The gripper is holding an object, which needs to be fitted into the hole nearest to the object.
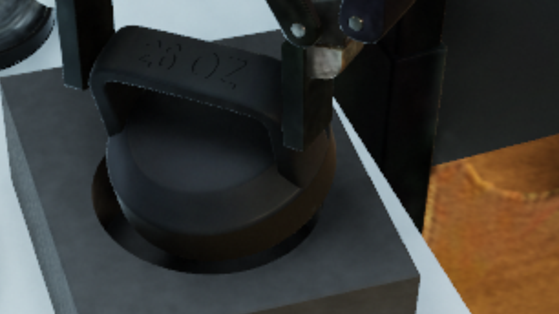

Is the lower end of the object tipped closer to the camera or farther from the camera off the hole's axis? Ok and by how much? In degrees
Farther, 10.1°

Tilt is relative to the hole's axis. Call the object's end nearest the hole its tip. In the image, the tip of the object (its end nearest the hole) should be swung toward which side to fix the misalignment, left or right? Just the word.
left

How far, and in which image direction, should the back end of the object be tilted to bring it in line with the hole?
12.1° to the right

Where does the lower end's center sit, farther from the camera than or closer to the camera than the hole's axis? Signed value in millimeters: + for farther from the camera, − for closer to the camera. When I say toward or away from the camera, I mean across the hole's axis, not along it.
0
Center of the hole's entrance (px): [208, 190]
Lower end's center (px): [226, 168]
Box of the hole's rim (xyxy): [91, 113, 324, 274]
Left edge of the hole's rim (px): [91, 188]
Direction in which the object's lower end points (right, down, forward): [0.14, 0.49, 0.86]
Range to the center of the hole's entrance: 58.5 cm
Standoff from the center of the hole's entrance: 10 mm
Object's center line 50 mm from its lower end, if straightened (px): [227, 51]
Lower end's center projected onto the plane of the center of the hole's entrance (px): [226, 190]
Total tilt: 15.7°
